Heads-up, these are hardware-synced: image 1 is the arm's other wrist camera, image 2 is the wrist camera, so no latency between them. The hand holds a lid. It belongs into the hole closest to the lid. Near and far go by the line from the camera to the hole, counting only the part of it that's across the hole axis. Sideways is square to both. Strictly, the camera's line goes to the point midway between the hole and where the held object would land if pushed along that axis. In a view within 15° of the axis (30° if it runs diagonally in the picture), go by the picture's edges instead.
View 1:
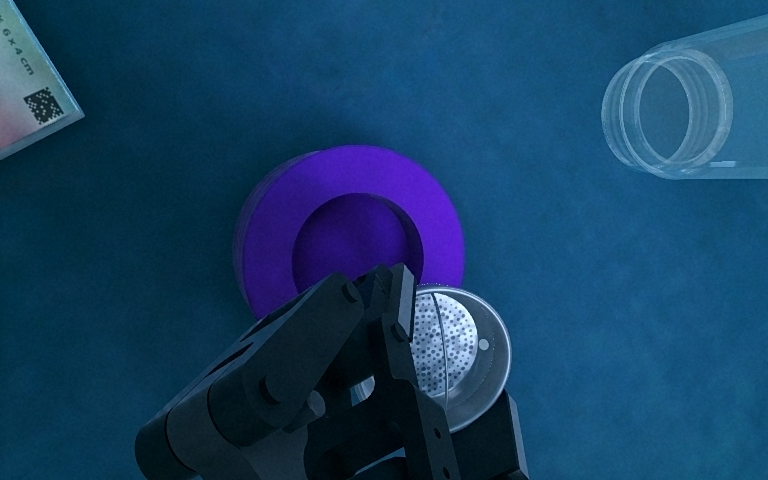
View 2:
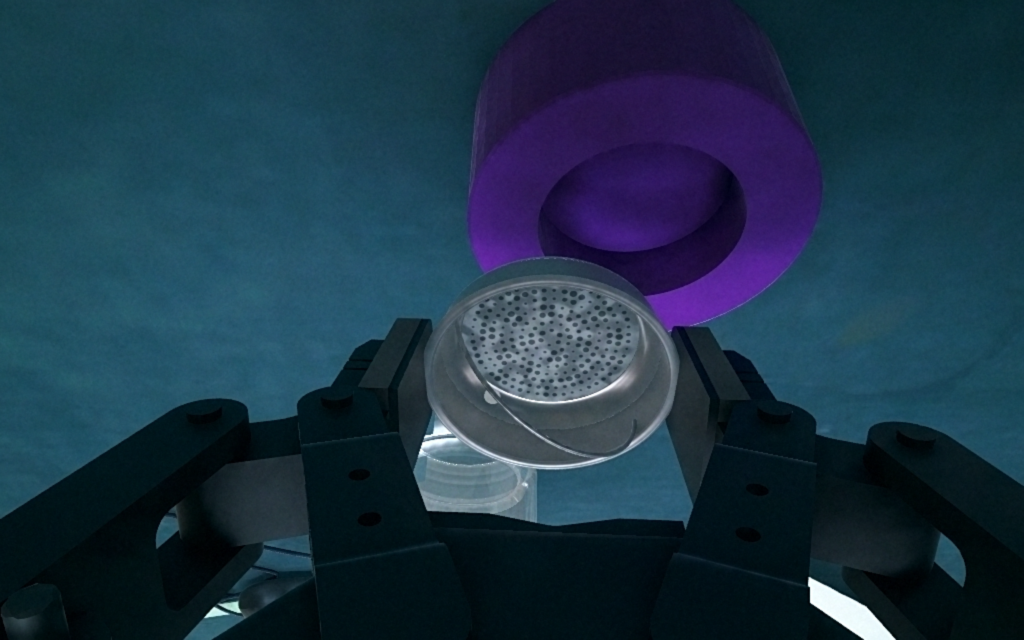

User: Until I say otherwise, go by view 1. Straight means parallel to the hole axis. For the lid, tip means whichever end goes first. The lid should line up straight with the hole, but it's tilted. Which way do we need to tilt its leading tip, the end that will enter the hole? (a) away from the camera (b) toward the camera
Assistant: b

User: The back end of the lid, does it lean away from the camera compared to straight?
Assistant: No

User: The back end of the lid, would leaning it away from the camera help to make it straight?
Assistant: Yes

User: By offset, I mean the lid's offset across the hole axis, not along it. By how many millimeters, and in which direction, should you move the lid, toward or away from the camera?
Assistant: 20.5 mm toward the camera

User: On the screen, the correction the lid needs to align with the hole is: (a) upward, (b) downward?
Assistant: (a) upward

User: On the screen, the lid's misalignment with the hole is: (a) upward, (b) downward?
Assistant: (b) downward

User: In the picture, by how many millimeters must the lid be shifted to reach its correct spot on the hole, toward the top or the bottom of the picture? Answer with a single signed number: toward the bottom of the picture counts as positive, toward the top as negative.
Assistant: -15.5 mm

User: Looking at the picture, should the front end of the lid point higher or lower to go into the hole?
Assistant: lower

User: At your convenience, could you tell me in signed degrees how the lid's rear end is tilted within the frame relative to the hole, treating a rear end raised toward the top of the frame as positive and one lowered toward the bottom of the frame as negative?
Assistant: -12°
